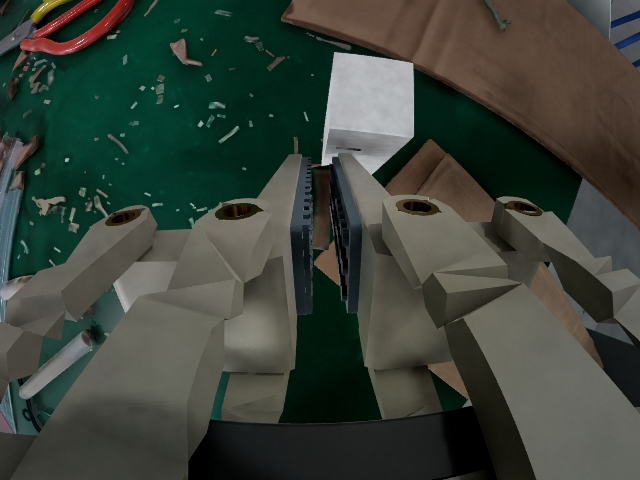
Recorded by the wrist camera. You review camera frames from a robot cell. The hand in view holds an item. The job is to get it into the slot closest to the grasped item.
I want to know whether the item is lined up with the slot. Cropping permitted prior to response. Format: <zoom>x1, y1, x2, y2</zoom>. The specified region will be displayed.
<zoom>280, 120, 410, 250</zoom>
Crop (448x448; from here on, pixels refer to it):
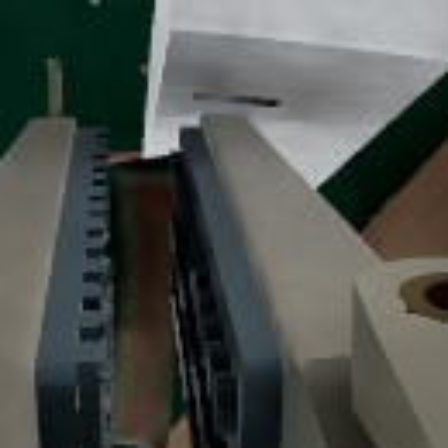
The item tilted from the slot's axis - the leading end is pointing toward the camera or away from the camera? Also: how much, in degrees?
0°
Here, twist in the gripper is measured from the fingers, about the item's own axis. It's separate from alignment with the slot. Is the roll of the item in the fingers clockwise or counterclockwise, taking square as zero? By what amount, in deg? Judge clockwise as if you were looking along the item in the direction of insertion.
Counterclockwise, 15°
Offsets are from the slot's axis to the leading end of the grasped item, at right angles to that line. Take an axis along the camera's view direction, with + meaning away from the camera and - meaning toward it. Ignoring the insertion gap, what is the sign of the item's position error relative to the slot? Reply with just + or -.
+
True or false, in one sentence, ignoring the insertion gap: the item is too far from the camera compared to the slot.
True, it is too far from the camera.
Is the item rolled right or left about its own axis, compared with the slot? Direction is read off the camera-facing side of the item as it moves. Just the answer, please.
Left
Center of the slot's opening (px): (236, 99)
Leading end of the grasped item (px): (153, 152)
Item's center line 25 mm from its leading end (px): (134, 399)
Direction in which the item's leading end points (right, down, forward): [0.08, -1.00, -0.04]
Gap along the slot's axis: 0.006 m
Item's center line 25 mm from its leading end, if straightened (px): (135, 399)
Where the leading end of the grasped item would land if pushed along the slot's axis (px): (157, 99)
